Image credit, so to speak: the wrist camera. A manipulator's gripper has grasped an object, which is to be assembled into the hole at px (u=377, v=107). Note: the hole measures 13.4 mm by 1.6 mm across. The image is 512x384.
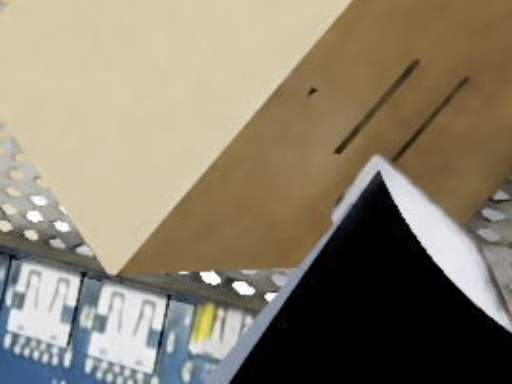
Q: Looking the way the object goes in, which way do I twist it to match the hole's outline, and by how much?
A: Clockwise, 14°

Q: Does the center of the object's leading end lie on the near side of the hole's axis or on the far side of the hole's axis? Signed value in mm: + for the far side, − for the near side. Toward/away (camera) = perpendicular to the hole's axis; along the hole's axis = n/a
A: 6.8

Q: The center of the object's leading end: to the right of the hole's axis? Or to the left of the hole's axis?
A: Left

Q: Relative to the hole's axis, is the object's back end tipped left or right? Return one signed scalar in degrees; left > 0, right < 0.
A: 0

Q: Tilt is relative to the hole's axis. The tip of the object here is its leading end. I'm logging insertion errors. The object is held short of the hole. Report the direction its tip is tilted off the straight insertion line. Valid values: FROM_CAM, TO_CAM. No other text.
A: FROM_CAM

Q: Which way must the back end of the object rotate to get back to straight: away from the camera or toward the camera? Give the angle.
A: Away from the camera, 8°
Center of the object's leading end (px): (349, 180)
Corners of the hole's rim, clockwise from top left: (415, 58), (422, 61), (340, 154), (332, 153)
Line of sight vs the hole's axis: 65 degrees
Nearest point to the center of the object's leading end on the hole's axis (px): (384, 115)
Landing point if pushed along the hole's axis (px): (342, 171)
